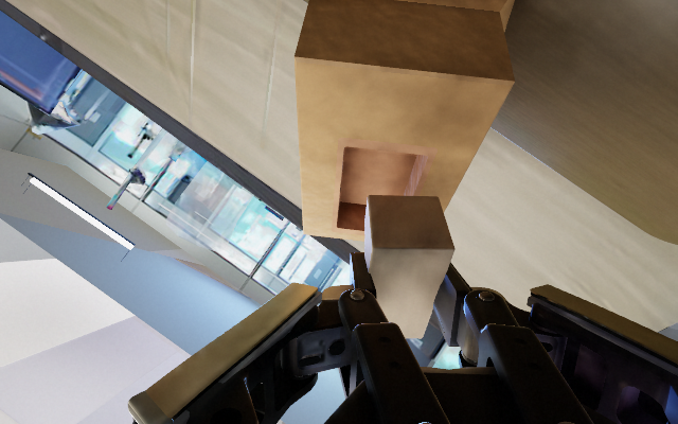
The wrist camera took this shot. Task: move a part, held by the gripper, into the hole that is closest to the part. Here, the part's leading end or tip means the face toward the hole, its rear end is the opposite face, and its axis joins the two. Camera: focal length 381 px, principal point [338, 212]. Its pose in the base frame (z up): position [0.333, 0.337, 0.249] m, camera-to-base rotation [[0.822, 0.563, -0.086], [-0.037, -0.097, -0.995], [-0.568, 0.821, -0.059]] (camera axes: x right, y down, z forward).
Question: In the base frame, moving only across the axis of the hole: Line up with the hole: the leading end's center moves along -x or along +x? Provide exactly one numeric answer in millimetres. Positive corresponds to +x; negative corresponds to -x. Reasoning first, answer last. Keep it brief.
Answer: Move right ≈ -9.1 mm, along [0.85, 0.08, -0.52]
Move farther from the camera ≈ -7.2 mm, along [0.30, -0.89, 0.35]
x: -9.1 × 0.85 + -7.2 × 0.3 = -9.9 mm
Final answer: -9.9
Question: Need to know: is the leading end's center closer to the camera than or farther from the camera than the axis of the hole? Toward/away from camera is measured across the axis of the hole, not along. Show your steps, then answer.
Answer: Leading end at [393, 246], hole at [375, 197]
Gap along the axis ≈ 21.7 mm
Pushed straight in, it lands at [394, 206]
Its miss has a component of 8.4 px farther from the camera
Scale that way ≈ 1.18 px/mm
Offset = 8.4 / 1.18 = 7.1 mm
Final answer: farther
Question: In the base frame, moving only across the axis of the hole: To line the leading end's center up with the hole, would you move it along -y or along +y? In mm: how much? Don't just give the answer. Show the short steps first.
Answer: Move right ≈ -9.1 mm, along [0.85, 0.08, -0.52]
Move farther from the camera ≈ -7.2 mm, along [0.30, -0.89, 0.35]
y: -9.1 × 0.08 + -7.2 × -0.89 = 5.7 mm
Final answer: +y, 5.7 mm
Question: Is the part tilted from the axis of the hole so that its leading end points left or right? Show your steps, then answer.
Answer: Leading end at [393, 246]
20 mm back along its center line: [398, 281]
If it were straight, that would be at [391, 287]
The difference has a component of 6.2 px right
At about 2.39 px/mm, that's 6.2 / 2.39 = 2.6 mm
Its rear end leans asin(2.6 / 20) = 7° that way, so its leading end points left
Final answer: left
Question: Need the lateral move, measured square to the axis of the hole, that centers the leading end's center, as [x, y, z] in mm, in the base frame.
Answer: [-9.9, 5.7, 2.2]
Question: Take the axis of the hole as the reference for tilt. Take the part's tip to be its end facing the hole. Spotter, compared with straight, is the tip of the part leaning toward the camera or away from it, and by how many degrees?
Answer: Away from the camera, 15°
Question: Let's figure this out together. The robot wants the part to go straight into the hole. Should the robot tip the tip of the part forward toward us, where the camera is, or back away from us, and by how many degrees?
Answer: Forward toward us, 15 degrees.
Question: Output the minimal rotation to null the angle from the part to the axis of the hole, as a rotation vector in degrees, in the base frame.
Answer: [15, -6, -5]
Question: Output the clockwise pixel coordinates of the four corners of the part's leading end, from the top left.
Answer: [367, 193], [439, 195], [413, 287], [356, 286]
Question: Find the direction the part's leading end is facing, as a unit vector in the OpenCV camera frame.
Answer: [-0.01, -0.67, 0.74]
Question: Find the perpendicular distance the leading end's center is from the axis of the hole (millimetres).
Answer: 11.6 mm
